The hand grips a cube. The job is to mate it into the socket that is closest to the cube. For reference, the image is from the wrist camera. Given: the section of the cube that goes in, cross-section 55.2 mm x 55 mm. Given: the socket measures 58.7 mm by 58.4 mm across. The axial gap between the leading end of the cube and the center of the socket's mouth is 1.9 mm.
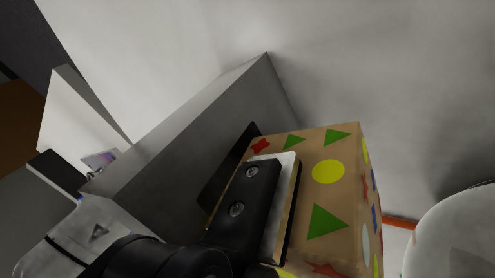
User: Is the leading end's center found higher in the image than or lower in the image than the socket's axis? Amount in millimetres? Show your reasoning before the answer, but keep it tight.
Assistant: Leading end at (256, 205), socket at (255, 189)
Gap along the axis ≈ 1.9 mm
Pushed straight in, it lands at (254, 205)
Its miss has a component of 16.1 px down in the image
Scale that way ≈ 1.84 px/mm
Offset = 16.1 / 1.84 = 8.8 mm
Answer: Lower, 8.8 mm
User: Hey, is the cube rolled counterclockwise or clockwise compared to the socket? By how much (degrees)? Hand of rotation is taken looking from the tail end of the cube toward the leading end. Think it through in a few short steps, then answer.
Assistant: Across its leading end, its midline runs from (235, 257) to (272, 168)
Matched to the socket, that would run from (234, 256) to (273, 169)
So it's rolled about 2° counterclockwise
Answer: Counterclockwise, 2°
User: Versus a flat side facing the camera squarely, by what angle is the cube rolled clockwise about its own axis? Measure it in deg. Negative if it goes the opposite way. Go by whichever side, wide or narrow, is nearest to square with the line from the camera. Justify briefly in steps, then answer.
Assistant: Across its leading end, its midline runs from (235, 257) to (272, 168)
Square to the camera, that would run from (252, 261) to (260, 157)
So it's rolled about 29° clockwise
Answer: 29
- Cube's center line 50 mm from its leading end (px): (359, 216)
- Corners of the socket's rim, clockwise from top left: (252, 119), (290, 182), (259, 267), (194, 200)
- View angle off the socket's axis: 53°
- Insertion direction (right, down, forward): [-0.77, 0.12, 0.63]
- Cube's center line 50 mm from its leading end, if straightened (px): (359, 218)
